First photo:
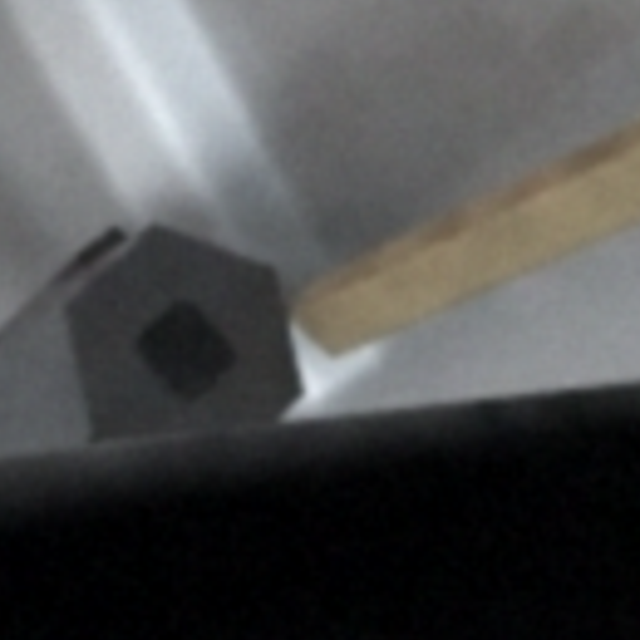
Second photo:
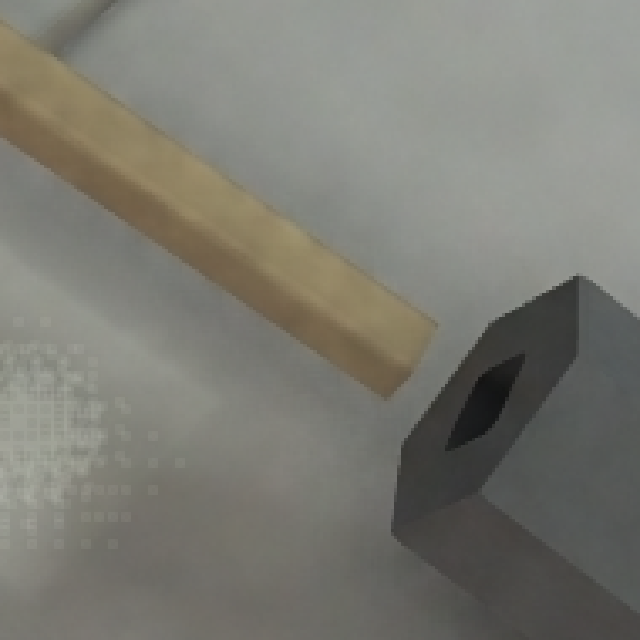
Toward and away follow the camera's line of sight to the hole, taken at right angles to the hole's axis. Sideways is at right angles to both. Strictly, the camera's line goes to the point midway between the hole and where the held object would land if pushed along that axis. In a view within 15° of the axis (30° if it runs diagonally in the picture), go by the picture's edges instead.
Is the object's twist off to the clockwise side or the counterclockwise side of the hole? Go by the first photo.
counterclockwise
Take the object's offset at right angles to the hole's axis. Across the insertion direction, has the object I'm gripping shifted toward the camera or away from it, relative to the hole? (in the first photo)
It has shifted away from the camera.
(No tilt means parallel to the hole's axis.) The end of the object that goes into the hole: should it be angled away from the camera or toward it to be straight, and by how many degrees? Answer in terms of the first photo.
Away from the camera, 9.0°
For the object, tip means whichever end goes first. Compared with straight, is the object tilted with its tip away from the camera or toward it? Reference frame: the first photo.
It's tilted with its tip toward the camera.
